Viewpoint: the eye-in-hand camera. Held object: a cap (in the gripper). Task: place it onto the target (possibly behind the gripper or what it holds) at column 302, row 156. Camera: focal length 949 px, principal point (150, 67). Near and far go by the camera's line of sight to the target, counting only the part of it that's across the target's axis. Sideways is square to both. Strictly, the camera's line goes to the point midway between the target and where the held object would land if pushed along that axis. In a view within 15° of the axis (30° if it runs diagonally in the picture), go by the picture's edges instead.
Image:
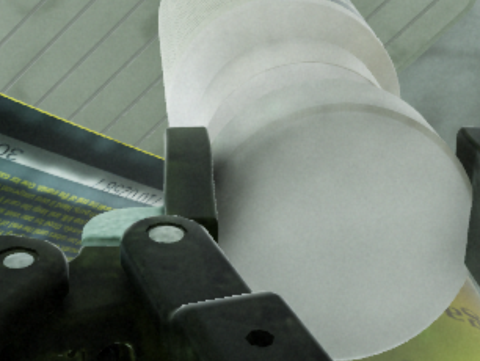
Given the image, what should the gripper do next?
Tilt the cap's rear end 6° to the far side, pivoting on its leading end. Then guide it straight on.

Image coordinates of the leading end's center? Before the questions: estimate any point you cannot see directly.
(322, 202)

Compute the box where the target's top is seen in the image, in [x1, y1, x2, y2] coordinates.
[201, 62, 403, 244]

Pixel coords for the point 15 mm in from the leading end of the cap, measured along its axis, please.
(338, 237)

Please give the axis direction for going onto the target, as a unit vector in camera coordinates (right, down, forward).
[-0.03, -0.36, 0.93]

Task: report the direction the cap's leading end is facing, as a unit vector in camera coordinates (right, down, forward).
[0.00, -0.26, 0.97]

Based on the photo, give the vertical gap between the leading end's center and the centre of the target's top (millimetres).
18.8 mm

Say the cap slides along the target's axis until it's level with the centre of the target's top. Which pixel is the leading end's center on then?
(304, 156)
